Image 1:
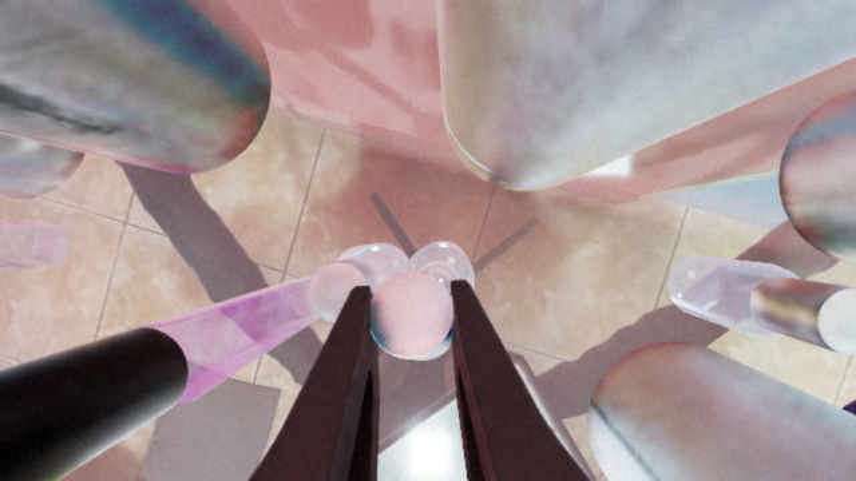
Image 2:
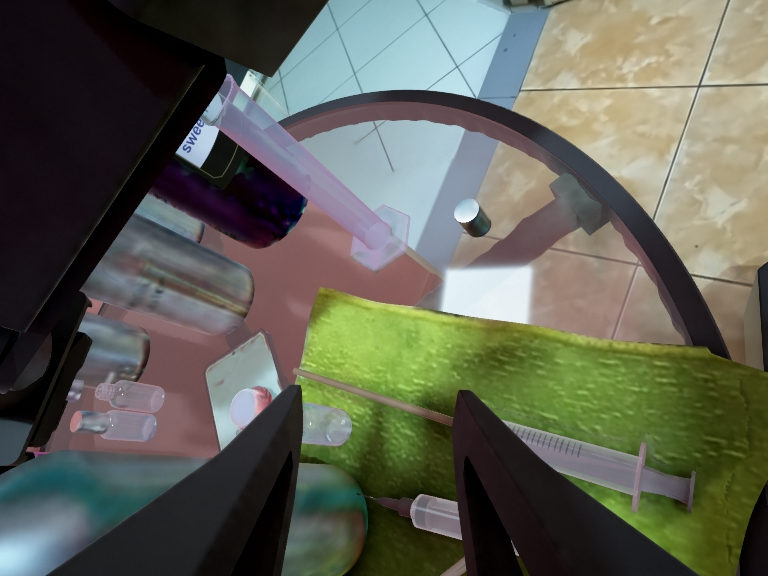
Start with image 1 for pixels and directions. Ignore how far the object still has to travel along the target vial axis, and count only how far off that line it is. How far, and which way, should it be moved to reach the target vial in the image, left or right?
3 mm right

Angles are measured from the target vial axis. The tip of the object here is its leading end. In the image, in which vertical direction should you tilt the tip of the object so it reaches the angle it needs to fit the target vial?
Up

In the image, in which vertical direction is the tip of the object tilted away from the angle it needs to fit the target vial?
Down

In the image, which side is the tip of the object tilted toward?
Right

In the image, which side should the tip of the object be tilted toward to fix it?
Left

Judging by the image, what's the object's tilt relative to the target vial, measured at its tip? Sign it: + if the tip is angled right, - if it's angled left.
2°

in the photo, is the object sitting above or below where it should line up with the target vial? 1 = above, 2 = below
2

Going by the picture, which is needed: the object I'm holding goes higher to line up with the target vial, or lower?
higher

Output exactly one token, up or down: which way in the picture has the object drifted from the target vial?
down
